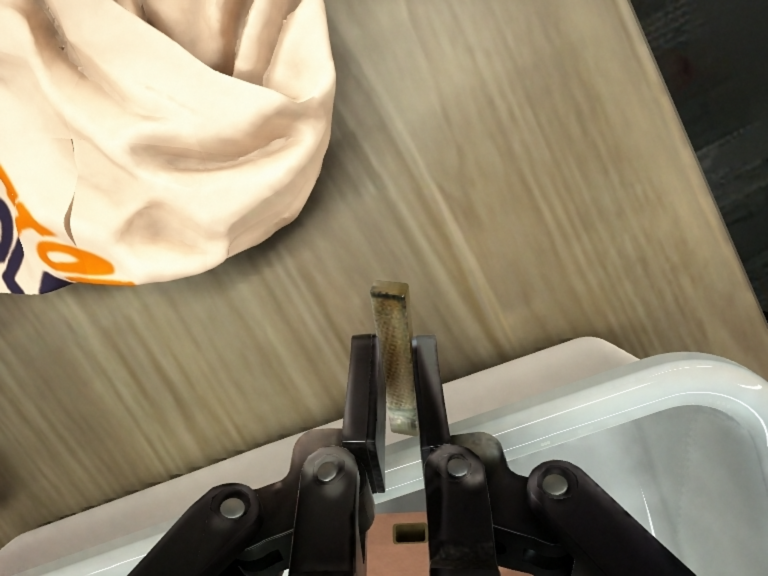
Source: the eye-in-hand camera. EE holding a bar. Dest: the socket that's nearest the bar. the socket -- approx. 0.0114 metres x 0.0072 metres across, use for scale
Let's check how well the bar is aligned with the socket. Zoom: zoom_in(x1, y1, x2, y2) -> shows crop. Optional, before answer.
zoom_in(290, 276, 590, 576)
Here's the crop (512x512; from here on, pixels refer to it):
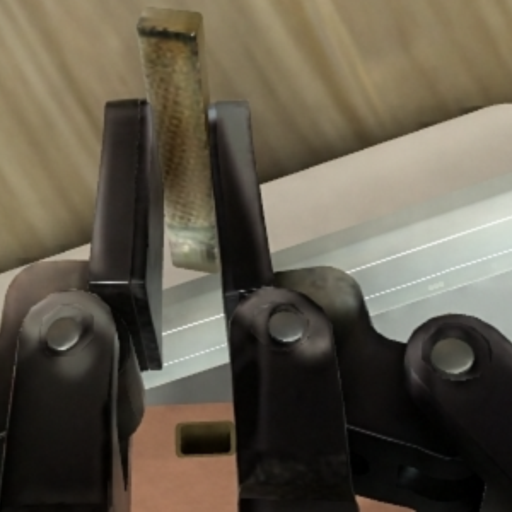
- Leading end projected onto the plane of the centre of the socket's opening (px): (213, 448)

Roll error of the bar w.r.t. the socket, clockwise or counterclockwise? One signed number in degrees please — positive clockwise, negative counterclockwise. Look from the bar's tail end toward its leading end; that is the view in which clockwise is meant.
15.4

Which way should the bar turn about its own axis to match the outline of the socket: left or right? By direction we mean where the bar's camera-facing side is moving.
Right

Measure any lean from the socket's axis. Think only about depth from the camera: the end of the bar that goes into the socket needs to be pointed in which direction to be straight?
Toward the camera

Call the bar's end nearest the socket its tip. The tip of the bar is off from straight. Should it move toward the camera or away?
toward
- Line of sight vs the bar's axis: 34.2°

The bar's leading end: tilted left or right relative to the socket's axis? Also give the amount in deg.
Right, 1.3°
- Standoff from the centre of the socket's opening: 60 mm
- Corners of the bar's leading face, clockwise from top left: (177, 245), (225, 253), (219, 276), (171, 267)

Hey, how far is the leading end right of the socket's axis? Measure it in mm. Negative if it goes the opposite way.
2

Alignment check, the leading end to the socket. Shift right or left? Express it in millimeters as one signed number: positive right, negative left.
-2
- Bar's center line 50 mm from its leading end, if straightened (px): (179, 40)

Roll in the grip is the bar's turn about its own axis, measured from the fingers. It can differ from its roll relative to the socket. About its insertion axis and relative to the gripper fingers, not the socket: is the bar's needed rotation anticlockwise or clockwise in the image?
anticlockwise

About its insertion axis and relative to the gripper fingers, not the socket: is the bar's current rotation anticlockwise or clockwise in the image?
clockwise

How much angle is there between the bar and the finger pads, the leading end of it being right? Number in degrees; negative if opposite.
-0.2
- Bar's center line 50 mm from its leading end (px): (175, 69)
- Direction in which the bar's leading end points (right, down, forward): [0.10, 0.75, 0.66]

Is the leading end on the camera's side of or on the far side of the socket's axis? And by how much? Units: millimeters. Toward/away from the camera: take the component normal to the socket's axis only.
Camera's side, 2 mm

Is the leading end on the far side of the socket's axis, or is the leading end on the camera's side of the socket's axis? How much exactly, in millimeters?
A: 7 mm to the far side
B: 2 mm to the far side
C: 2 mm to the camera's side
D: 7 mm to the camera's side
C
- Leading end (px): (198, 260)
